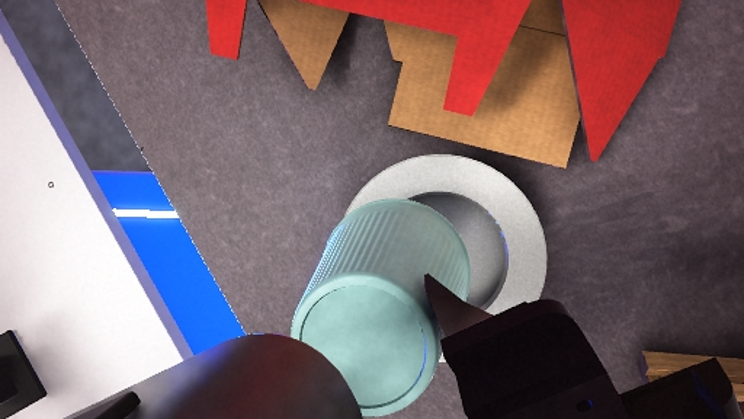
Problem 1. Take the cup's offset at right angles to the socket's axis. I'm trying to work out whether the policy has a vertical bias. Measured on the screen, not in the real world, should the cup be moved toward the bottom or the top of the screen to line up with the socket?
Top
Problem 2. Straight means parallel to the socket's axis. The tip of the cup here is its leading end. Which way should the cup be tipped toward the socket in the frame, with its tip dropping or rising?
dropping
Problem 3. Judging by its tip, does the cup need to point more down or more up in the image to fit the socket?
down
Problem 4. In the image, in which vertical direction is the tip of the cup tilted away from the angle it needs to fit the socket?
Up
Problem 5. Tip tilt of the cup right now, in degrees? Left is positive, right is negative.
-2°
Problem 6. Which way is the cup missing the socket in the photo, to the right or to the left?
It's missing it to the left.
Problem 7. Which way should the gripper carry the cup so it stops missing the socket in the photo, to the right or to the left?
It should carry it to the right.
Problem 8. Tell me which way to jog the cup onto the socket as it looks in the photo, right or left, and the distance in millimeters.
Right, 24.9 millimeters
